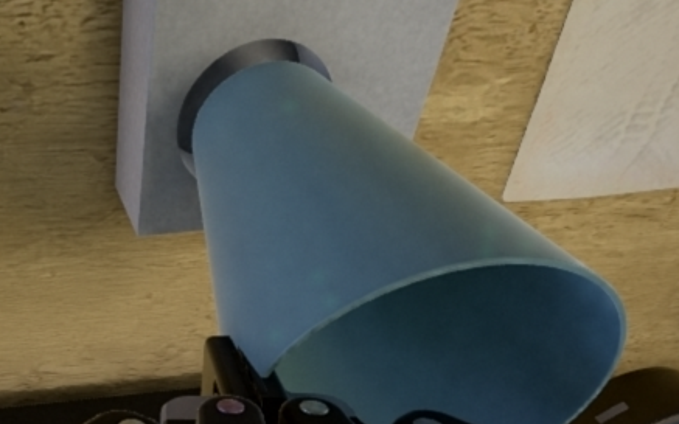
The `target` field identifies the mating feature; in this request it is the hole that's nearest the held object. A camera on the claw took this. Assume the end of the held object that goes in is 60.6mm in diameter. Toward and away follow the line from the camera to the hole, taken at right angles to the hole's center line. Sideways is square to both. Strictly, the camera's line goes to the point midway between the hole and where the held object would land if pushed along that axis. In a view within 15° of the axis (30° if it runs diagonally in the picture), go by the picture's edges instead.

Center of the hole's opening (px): [255, 120]
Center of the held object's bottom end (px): [262, 127]
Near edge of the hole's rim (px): [207, 66]
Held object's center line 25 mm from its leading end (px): [283, 164]
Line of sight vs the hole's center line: 35 degrees
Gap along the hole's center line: 6 mm
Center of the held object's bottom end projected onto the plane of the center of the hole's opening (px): [255, 120]
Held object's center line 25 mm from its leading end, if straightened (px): [290, 159]
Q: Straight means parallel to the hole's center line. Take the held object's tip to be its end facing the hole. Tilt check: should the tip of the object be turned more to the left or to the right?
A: left
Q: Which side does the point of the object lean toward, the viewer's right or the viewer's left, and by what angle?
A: The viewer's right, 6°
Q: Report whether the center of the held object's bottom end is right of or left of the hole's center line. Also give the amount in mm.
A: 0 mm
